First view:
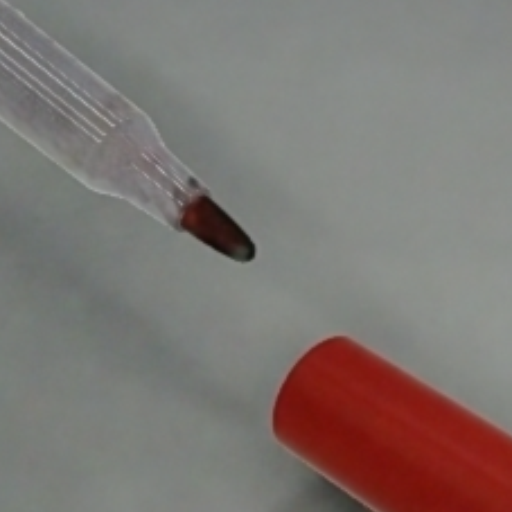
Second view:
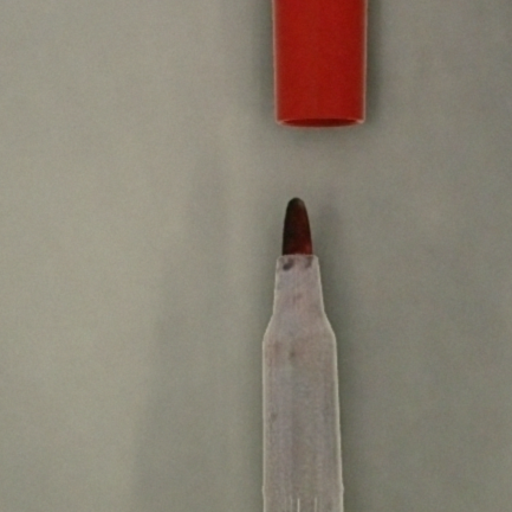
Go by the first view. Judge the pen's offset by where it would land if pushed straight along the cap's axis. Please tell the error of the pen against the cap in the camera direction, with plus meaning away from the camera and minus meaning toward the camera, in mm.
-5.1 mm

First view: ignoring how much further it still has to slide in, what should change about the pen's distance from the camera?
make it farther

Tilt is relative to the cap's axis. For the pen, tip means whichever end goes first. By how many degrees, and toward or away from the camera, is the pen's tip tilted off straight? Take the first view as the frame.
11 degrees, away from the camera.

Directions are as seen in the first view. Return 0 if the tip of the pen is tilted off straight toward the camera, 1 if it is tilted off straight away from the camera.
1

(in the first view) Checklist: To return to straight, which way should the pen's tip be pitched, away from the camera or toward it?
The tip should be pitched 11° toward the camera.

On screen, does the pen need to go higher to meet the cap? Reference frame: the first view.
No

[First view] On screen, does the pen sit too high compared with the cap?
Yes

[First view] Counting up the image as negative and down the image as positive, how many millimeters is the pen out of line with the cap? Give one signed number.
-6.7 mm

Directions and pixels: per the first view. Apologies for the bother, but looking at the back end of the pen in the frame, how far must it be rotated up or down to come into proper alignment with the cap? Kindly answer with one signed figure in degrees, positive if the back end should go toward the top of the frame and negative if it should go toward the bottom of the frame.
-6°
